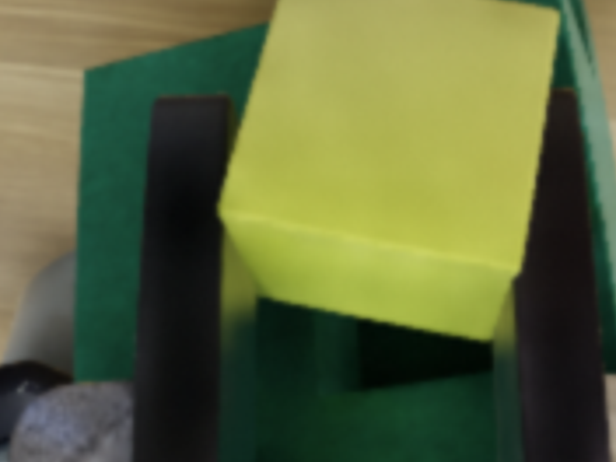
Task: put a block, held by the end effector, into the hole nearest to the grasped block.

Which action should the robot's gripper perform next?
Tilt the block's tail end 18° left, pivoting on its leading end. Turn it 17° counterclockwise, as seen from its tail end. Shift the block 0.6 mm right and 4.7 mm down in the image. Then push it straight in.
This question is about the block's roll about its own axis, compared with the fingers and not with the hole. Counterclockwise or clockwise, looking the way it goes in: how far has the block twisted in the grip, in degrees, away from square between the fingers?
clockwise, 12 degrees
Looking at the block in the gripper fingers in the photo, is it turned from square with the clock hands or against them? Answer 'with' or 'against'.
with
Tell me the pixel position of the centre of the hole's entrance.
x=419, y=267
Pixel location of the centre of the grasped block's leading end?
x=394, y=209
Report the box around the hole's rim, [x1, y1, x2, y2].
[304, 137, 550, 397]
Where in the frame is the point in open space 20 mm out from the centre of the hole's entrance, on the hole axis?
x=361, y=213
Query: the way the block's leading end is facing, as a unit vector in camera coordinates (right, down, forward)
[-0.02, 0.46, 0.89]
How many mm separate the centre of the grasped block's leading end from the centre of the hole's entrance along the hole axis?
7.5 mm
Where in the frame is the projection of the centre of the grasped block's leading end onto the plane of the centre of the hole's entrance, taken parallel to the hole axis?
x=414, y=229
